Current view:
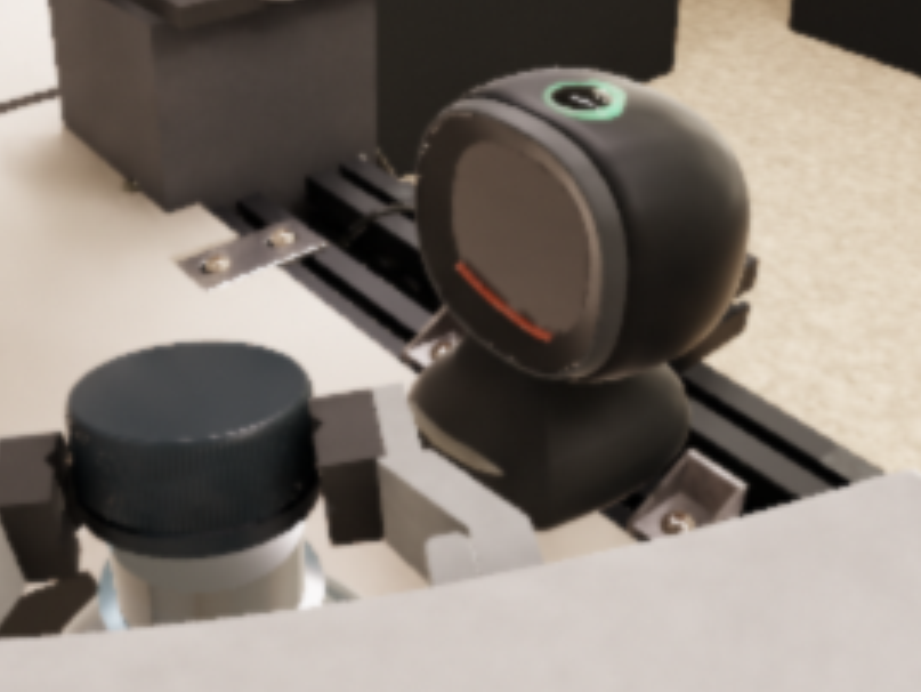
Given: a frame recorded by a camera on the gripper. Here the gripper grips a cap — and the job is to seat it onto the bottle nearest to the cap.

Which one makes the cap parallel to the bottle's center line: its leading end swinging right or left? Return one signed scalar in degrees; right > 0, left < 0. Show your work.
Leading end at [198, 492]
10 mm back along its center line: [192, 437]
If it were straight, that would be at [194, 446]
The difference has a component of 0.6 px left
At about 6.47 px/mm, that's 0.6 / 6.47 = 0.1 mm
Its top leans asin(0.1 / 10) = 1° that way, so its leading end points right
So: -1
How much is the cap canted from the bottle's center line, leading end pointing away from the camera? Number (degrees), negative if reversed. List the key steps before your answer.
If it were straight, the cap would be seen about 46° from end-on
It's seen about 60° from end-on
Its top leans 60 - 46 = 14° farther from the camera, so its leading end points closer to the camera
So: -14
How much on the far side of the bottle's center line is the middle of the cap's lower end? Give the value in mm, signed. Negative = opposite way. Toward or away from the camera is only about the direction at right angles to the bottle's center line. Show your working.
Leading end at [198, 492], bottle at [203, 518]
Gap along the axis ≈ 6.4 mm
Pushed straight on, it lands at [201, 520]
Its miss has a component of 1.3 px closer to the camera
Scale that way ≈ 4.25 px/mm
Offset = 1.3 / 4.25 = 0.3 mm
So: -0.3
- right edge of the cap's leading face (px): [320, 478]
